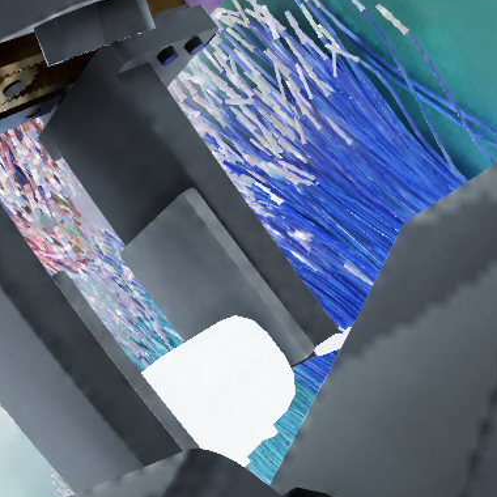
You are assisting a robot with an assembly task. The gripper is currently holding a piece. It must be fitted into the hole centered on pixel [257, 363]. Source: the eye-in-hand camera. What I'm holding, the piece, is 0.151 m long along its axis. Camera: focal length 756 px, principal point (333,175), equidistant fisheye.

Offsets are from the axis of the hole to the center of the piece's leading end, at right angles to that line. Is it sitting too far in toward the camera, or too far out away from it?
Too far out away from it
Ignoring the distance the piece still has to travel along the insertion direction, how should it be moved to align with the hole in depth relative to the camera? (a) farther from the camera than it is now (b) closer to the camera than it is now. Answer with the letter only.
b
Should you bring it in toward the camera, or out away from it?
In toward the camera
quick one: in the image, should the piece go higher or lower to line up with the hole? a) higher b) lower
a
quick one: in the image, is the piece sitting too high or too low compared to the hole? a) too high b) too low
b
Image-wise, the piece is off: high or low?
Low
